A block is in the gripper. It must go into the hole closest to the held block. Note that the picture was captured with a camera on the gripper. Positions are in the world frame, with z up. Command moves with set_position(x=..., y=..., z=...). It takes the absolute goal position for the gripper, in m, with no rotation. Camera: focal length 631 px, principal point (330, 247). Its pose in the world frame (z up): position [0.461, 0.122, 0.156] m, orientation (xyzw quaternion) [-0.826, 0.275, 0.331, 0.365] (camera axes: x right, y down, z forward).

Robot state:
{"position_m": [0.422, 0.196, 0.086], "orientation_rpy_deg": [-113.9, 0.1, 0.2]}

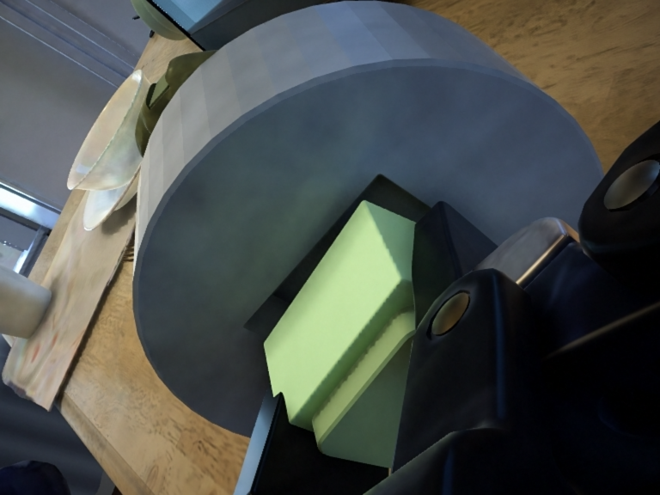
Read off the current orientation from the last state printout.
[-113.9, 0.1, 0.2]

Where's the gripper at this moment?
[0.422, 0.196, 0.086]

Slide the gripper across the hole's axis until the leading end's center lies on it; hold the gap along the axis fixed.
set_position(x=0.420, y=0.196, z=0.083)
